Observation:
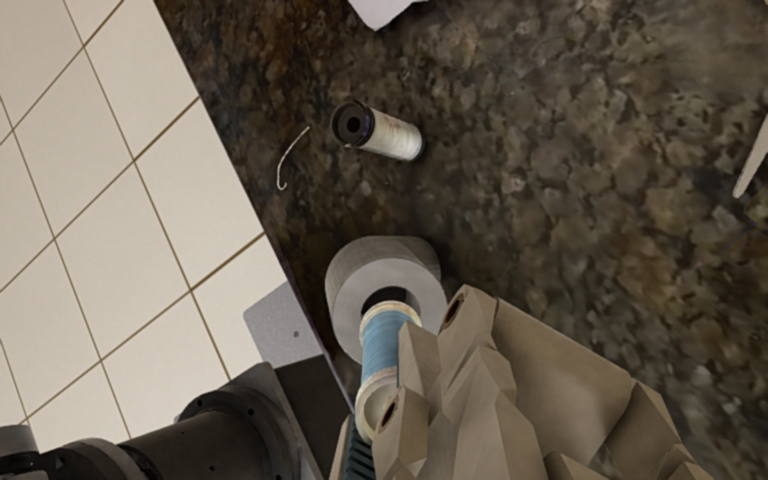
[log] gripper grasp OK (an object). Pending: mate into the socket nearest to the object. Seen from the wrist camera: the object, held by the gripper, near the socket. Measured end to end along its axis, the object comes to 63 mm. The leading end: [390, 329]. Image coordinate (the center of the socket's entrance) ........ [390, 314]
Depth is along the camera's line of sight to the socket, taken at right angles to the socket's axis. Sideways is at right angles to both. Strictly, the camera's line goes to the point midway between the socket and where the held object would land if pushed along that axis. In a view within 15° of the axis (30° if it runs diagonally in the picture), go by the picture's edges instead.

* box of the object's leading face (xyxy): [359, 300, 421, 358]
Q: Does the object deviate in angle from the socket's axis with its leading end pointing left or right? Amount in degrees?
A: right, 7 degrees
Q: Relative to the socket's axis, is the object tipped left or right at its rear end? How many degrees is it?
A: left, 7 degrees
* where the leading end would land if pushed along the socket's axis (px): [378, 304]
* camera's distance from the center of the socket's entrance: 22.7 cm
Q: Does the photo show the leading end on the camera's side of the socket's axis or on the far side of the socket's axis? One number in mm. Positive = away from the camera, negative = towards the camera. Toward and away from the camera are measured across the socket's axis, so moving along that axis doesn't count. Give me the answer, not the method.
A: -6
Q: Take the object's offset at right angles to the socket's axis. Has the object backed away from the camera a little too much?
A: No
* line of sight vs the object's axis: 19 degrees
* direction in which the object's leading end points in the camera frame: [-0.02, -0.18, 0.98]
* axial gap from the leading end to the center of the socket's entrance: 29 mm
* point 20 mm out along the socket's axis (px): [400, 332]
